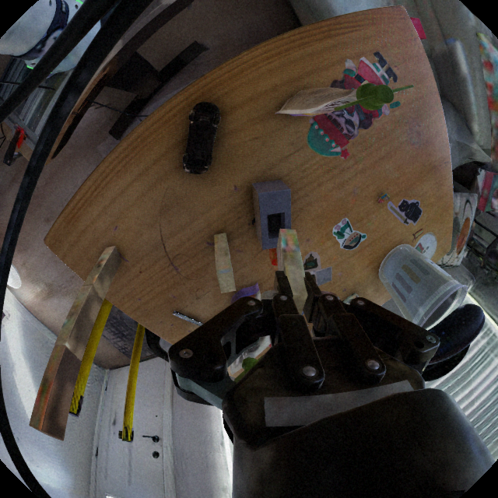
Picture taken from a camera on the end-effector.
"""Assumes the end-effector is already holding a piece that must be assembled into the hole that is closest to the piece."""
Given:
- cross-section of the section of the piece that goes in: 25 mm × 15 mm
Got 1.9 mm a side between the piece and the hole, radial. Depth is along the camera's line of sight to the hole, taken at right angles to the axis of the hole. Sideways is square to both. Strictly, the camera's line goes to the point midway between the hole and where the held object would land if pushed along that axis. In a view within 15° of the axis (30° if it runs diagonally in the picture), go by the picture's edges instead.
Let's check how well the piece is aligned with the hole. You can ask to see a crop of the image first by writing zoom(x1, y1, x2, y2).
zoom(240, 190, 370, 320)
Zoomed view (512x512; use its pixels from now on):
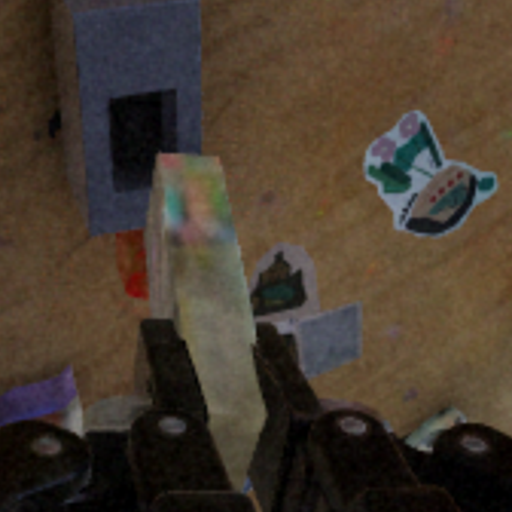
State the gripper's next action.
Swing the piece's back end 13° right, pivoting on its leading end. Turn it 8° counterclockwise, as seen from its back end. Then guide it straight in.
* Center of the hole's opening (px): (144, 142)
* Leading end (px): (180, 196)
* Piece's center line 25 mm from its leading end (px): (191, 266)
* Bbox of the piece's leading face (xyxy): [143, 151, 219, 238]
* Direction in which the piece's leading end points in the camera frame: [0.03, -0.64, 0.77]
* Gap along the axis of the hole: 31 mm
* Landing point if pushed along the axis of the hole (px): (146, 138)
